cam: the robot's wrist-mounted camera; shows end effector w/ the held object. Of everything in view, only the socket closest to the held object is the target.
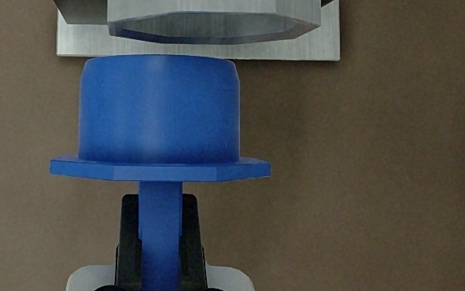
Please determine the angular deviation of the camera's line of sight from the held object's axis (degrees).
84°
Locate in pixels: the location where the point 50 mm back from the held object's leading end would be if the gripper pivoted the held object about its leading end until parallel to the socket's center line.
(158, 228)
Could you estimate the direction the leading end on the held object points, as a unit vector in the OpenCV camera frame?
[0.01, -1.00, 0.09]
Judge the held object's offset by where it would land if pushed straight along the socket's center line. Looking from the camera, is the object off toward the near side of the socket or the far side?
Far side
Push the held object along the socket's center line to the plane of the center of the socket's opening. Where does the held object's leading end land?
(160, 36)
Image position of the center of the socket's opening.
(208, 31)
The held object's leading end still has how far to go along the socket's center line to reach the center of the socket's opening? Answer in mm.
8.4 mm
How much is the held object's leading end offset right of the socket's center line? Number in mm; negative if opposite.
-14.4
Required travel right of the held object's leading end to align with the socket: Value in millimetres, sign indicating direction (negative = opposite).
+14.4
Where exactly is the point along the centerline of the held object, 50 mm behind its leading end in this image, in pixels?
(157, 229)
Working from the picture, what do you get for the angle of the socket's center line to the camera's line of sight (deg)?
81°
